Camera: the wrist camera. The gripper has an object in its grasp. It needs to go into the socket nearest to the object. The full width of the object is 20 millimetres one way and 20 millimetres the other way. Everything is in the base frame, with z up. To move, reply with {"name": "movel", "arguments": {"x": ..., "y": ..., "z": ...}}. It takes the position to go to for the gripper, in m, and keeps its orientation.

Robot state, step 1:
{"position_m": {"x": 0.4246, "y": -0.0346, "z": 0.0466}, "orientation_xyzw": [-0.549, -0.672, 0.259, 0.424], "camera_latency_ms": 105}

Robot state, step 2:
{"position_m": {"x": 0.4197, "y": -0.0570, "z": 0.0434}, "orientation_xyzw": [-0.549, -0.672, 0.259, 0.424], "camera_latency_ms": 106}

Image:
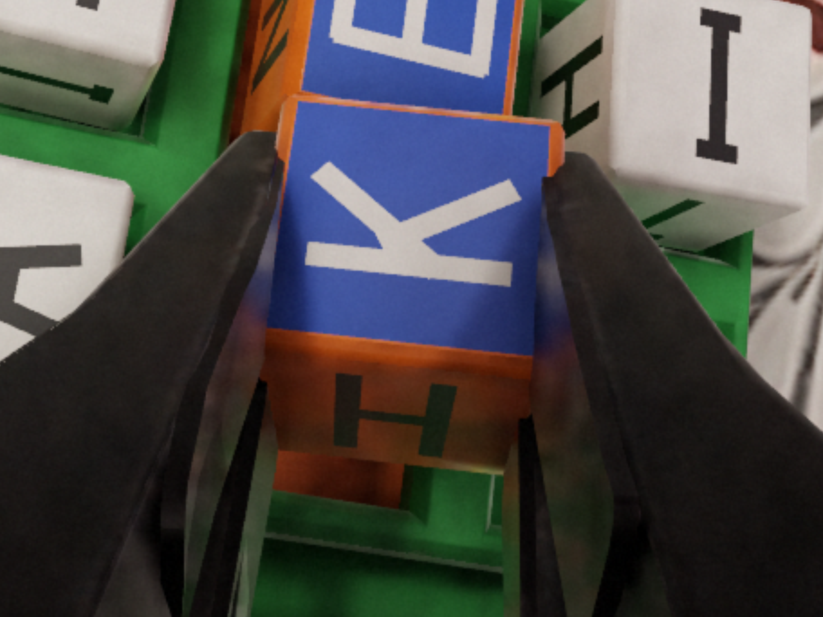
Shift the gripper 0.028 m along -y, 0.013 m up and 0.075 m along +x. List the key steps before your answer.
Now at {"x": 0.4197, "y": -0.0570, "z": 0.0434}
Move by {"x": 0.0750, "y": -0.0280, "z": 0.0130}
x: 0.4197 + 0.0750 = 0.4947
y: -0.0570 - 0.0280 = -0.0850
z: 0.0434 + 0.0130 = 0.0564
So: {"name": "movel", "arguments": {"x": 0.4947, "y": -0.0850, "z": 0.0564}}

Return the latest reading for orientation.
[-0.549, -0.672, 0.259, 0.424]
